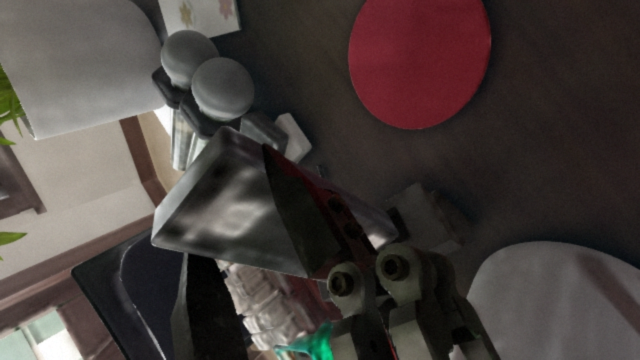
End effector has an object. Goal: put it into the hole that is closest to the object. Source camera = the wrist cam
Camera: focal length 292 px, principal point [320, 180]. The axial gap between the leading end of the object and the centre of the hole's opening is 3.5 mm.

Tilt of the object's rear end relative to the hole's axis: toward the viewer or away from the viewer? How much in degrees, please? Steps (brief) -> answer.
Leading end at [362, 249]
50 mm back along its center line: [304, 228]
If it were straight, that would be at [313, 234]
The difference has a component of 10.7 px away from the viewer
At about 1.53 px/mm, that's 10.7 / 1.53 = 7.0 mm
Its rear end leans asin(7.0 / 50) = 8° that way, so its leading end points toward the viewer
Answer: 8° away
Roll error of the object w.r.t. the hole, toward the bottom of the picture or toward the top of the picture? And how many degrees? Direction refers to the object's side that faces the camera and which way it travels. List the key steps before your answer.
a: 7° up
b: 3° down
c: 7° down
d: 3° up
Across its leading end, its midline runs from [332, 272] to [394, 224]
Matched to the hole, that would run from [331, 267] to [397, 229]
So it's rolled about 7° toward the top of the picture
Answer: a
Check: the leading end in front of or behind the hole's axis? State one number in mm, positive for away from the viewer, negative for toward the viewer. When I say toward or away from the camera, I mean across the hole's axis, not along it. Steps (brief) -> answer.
Leading end at [362, 249], hole at [363, 243]
Gap along the axis ≈ 3.5 mm
Pushed straight in, it lands at [364, 250]
Its miss has a component of 3.4 px toward the viewer
Scale that way ≈ 1.41 px/mm
Offset = 3.4 / 1.41 = 2.4 mm
Answer: -2.4
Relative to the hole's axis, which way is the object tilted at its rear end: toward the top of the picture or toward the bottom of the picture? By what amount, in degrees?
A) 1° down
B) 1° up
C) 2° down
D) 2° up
D
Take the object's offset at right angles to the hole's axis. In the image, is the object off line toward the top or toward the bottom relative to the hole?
Toward the bottom
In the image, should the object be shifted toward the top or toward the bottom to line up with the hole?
Toward the top
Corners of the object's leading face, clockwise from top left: [328, 260], [388, 213], [401, 236], [337, 284]
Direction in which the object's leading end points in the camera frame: [0.68, 0.36, 0.64]
